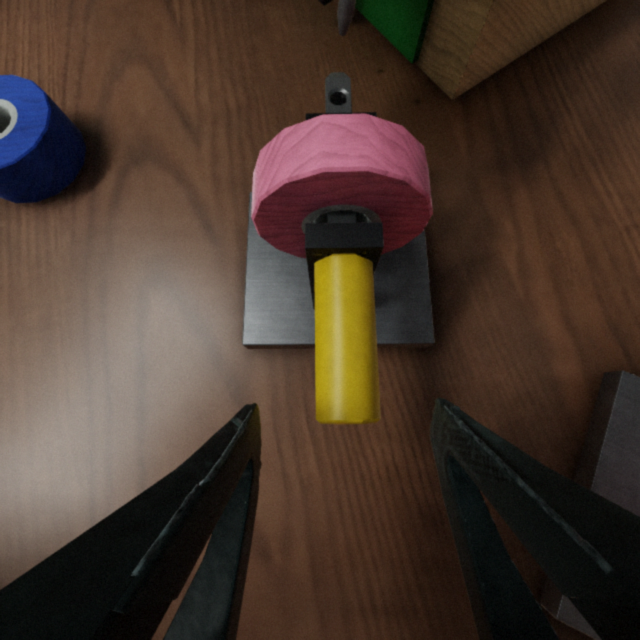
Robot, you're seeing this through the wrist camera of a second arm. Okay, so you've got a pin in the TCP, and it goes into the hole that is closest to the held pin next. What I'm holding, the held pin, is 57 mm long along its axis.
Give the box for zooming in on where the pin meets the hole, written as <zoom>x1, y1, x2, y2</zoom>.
<zoom>250, 0, 410, 160</zoom>
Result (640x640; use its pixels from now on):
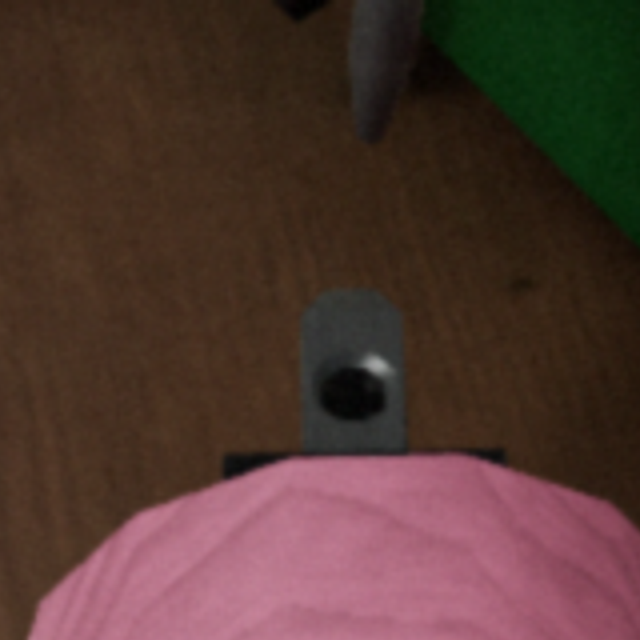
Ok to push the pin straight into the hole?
Not yet. Swing the pin's top 6.9° to the left and 10.1° toward the viewer, pivoting on its lower end. Then slide it straight in.
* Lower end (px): [369, 138]
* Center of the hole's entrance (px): [354, 386]
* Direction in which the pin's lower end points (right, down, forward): [-0.11, 0.40, 0.91]
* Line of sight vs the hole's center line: 46.7°
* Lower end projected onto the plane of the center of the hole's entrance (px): [358, 386]
